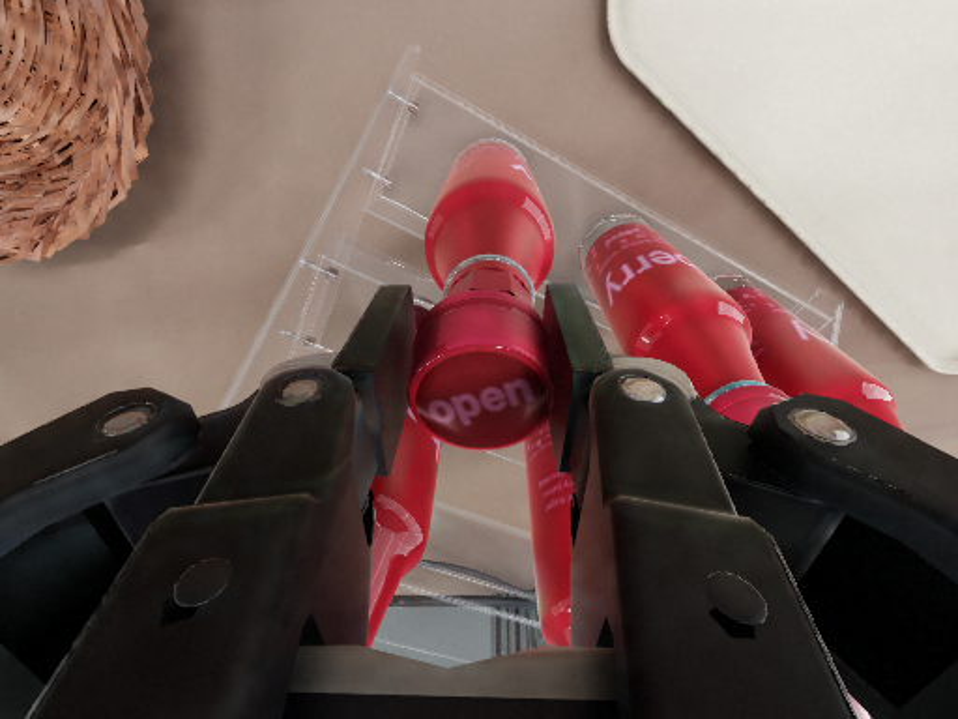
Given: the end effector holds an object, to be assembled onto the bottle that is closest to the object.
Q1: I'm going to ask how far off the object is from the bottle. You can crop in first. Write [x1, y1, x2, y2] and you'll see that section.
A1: [360, 220, 620, 480]
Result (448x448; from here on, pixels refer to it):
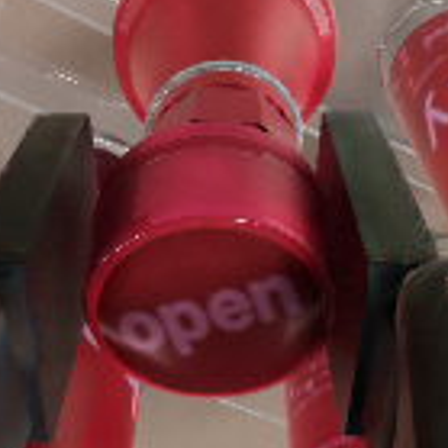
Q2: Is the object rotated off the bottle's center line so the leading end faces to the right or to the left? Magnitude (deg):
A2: left, 1°
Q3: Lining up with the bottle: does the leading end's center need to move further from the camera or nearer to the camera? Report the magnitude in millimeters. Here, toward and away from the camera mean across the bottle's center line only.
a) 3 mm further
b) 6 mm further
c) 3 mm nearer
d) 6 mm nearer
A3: a
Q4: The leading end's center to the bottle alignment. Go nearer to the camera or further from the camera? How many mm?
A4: further, 3 mm
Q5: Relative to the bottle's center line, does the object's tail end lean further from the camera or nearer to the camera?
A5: further
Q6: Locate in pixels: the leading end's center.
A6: (211, 224)
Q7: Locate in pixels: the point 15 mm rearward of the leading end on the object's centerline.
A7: (210, 303)
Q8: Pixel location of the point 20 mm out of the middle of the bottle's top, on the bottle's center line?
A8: (220, 274)
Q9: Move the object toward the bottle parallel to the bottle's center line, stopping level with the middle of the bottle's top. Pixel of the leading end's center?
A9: (213, 174)
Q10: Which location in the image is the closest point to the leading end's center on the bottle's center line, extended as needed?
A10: (220, 244)
